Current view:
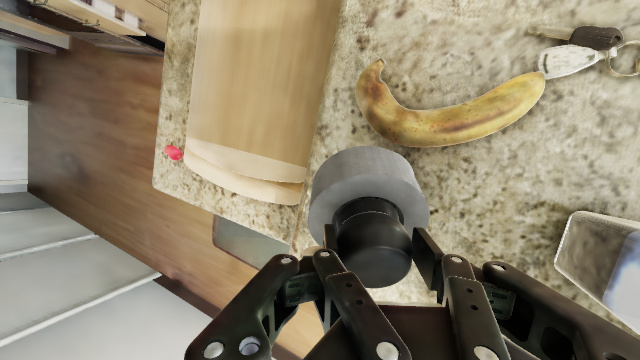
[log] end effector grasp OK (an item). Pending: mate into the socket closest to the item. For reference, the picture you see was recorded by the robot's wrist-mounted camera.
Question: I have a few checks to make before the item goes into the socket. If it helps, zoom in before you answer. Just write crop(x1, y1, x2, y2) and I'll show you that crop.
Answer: crop(280, 150, 440, 310)
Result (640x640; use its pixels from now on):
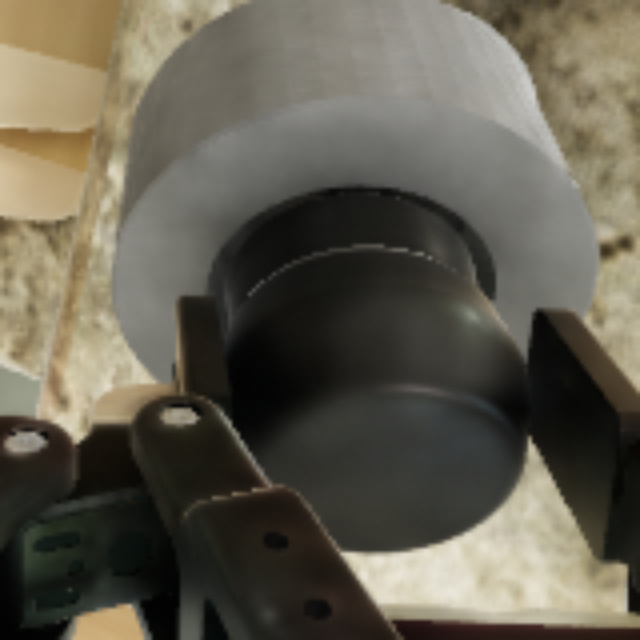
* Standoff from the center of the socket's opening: 3 mm
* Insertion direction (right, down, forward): [0.05, -0.56, 0.82]
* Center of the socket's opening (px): (348, 298)
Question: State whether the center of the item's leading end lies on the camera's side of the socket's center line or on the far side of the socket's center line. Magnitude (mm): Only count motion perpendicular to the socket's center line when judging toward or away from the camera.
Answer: Camera's side, 5 mm
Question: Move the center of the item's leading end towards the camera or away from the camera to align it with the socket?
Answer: Away
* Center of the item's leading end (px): (347, 289)
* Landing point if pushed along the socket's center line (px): (346, 279)
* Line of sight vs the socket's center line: 45°
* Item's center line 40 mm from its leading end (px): (380, 466)
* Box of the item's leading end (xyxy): [224, 192, 473, 373]
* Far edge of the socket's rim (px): (363, 391)
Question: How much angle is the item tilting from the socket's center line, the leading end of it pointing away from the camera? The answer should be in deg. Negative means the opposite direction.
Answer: 1
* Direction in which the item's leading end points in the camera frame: [0.04, -0.55, 0.84]
